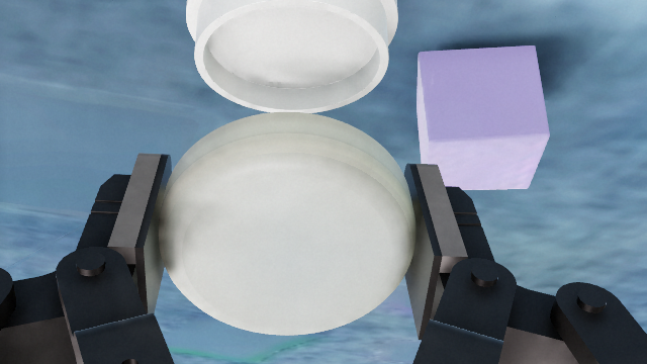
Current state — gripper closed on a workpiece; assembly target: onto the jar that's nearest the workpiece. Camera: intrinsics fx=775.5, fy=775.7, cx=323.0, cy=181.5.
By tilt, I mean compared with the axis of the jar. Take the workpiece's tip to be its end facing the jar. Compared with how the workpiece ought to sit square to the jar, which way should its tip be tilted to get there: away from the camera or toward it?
Toward it
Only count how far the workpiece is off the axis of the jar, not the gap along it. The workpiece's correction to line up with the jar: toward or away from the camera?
Toward
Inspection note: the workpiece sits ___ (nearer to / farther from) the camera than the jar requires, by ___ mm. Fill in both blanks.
Farther from, 12.8 mm
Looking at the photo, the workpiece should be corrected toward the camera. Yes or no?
Yes
